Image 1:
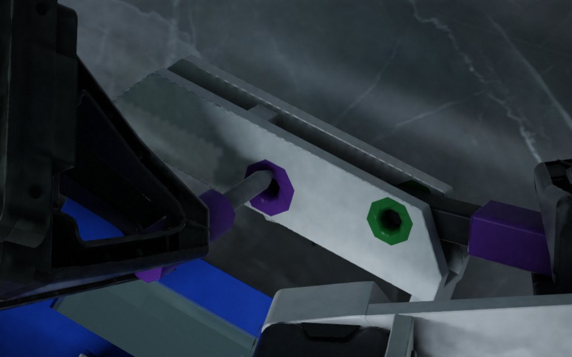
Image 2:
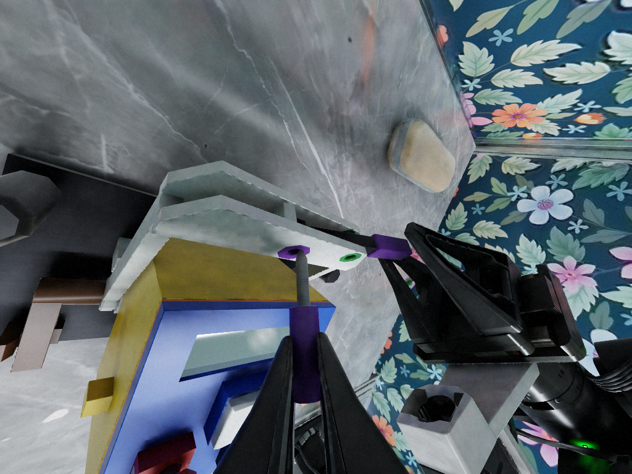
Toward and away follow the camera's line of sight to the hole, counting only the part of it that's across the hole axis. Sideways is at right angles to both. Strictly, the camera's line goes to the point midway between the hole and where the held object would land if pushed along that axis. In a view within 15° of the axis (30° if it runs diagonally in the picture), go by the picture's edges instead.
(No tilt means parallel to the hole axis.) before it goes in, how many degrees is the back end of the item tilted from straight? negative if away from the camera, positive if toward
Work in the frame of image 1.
-6°
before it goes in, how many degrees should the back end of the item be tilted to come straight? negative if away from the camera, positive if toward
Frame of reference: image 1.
+6°
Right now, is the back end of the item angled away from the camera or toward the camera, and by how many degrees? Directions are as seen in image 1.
Away from the camera, 6 degrees
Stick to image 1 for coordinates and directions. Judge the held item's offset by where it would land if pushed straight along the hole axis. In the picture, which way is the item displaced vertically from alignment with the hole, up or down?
Up
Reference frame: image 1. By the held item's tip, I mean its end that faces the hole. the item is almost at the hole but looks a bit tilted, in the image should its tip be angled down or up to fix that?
its tip should be angled down.
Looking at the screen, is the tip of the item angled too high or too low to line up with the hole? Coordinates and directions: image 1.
Too high
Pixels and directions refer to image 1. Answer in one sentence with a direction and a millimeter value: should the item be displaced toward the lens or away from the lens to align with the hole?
It should be displaced 4 mm away from the lens.
